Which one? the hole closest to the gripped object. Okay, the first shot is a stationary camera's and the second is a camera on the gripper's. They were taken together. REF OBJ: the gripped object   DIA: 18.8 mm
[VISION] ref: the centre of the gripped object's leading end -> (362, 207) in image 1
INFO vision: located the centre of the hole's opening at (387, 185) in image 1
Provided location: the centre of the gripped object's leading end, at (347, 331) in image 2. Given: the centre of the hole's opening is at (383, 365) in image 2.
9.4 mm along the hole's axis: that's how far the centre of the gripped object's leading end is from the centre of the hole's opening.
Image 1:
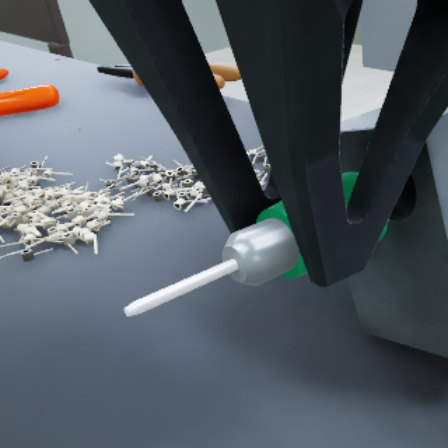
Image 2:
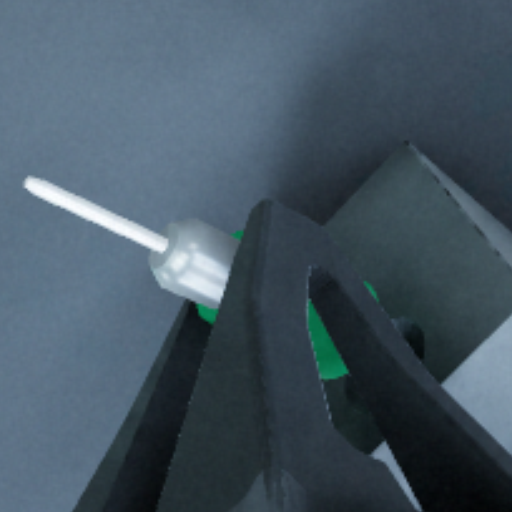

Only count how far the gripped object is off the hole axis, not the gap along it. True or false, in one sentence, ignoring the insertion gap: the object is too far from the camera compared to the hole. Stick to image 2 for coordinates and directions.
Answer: True, it is too far from the camera.
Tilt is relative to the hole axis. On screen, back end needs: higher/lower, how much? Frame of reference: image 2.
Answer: Higher, 7°
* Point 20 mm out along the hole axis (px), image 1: (328, 213)
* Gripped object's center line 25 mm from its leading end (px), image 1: (286, 241)
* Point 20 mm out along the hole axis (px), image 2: (306, 313)
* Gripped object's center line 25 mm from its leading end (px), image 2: (235, 279)
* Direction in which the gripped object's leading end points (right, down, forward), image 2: [0.71, 0.41, 0.58]
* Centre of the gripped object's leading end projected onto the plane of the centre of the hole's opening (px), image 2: (381, 354)
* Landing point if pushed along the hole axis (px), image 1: (388, 194)
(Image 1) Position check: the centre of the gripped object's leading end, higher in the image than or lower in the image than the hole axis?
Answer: Lower
